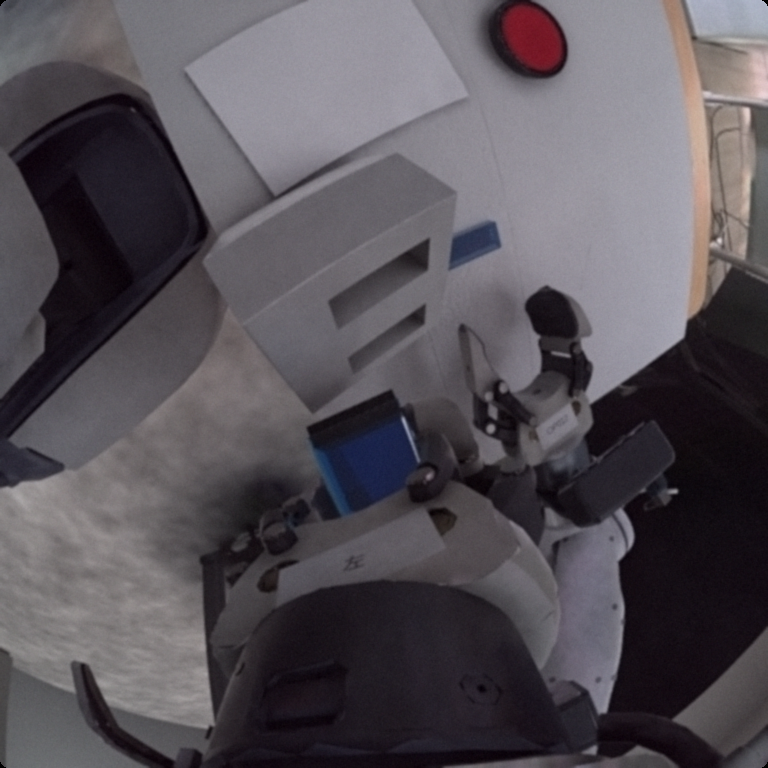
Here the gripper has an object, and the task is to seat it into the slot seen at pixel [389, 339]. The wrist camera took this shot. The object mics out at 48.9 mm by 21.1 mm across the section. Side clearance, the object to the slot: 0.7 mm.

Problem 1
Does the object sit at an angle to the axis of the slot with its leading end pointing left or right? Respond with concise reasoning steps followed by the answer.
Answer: Leading end at (351, 410)
30 mm back along its center line: (374, 465)
If it were straight, that would be at (387, 456)
The difference has a component of 15.8 px left
At about 2.03 px/mm, that's 15.8 / 2.03 = 7.8 mm
Its back end leans asin(7.8 / 30) = 15° that way, so its leading end points right
Answer: Right
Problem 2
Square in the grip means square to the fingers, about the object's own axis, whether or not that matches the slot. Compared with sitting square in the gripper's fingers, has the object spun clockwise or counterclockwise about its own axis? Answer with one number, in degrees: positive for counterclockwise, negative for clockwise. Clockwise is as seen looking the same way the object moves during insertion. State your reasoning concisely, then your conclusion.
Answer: Across its leading end, its midline runs from (311, 428) to (393, 392)
Square in the fingers, that would run from (311, 429) to (393, 391)
So it's rolled about 1° clockwise
Answer: -1
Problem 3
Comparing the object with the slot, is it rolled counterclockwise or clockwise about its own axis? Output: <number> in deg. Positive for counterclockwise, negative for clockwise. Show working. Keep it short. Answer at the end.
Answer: Across its leading end, its midline runs from (311, 428) to (393, 392)
Matched to the slot, that would run from (309, 428) to (393, 393)
So it's rolled about 6° counterclockwise
Answer: 6
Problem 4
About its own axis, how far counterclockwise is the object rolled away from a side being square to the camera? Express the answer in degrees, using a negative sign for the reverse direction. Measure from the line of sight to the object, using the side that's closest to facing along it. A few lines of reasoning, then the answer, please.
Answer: Across its leading end, its midline runs from (311, 428) to (393, 392)
Square to the camera, that would run from (309, 427) to (393, 393)
So it's rolled about 7° counterclockwise
Answer: 7
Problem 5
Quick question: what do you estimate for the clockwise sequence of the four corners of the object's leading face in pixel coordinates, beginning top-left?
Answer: (305, 425), (391, 387), (395, 396), (316, 431)
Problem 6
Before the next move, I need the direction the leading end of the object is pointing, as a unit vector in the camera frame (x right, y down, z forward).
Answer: [-0.39, -0.87, 0.32]
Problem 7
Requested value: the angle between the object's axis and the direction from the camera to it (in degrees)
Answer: 73
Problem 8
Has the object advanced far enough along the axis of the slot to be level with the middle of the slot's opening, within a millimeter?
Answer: No
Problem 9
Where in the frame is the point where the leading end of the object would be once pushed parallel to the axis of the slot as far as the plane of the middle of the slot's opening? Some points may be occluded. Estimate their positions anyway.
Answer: (332, 385)
